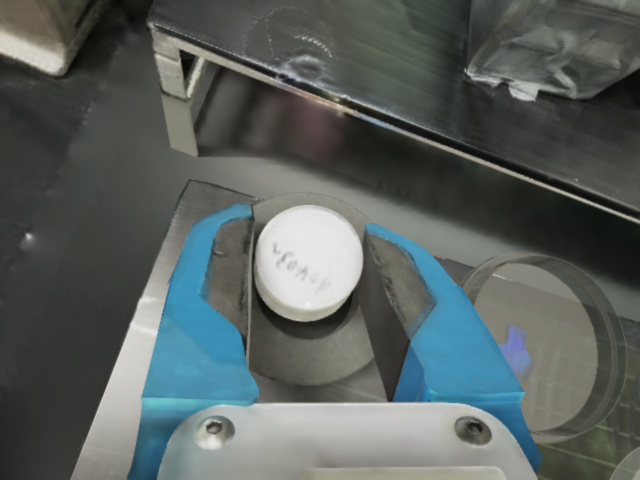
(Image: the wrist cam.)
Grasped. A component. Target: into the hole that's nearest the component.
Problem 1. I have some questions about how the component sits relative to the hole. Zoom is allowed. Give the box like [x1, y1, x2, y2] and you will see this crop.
[170, 150, 400, 380]
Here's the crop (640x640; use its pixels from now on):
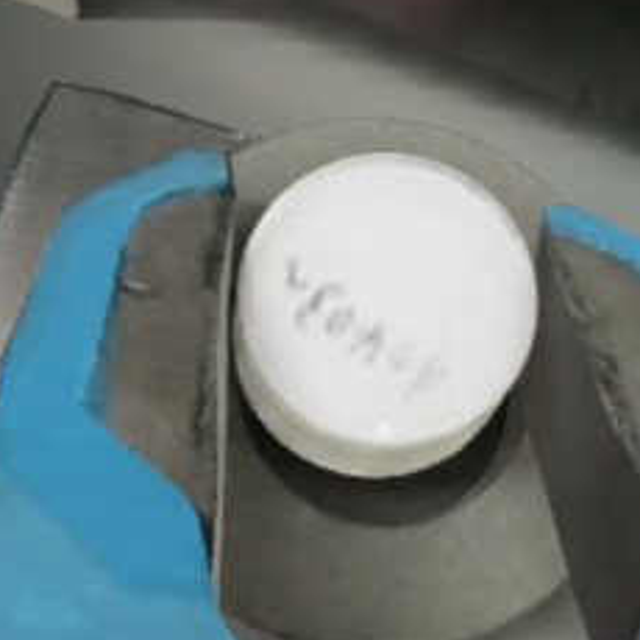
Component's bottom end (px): (375, 334)
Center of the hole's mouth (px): (388, 371)
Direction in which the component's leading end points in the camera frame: [-0.10, 0.28, 0.96]
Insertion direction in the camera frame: [-0.22, 0.25, 0.94]
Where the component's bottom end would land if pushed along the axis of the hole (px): (364, 346)
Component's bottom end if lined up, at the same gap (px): (400, 361)
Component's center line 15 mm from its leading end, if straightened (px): (396, 313)

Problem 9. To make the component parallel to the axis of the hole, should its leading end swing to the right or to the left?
Left

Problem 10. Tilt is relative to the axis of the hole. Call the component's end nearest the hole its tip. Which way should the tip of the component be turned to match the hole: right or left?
Left

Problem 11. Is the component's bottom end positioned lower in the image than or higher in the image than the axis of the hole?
Higher

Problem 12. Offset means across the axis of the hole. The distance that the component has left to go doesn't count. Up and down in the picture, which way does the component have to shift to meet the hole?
Down

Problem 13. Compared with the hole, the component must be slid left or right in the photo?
Right

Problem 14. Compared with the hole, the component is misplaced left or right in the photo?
Left
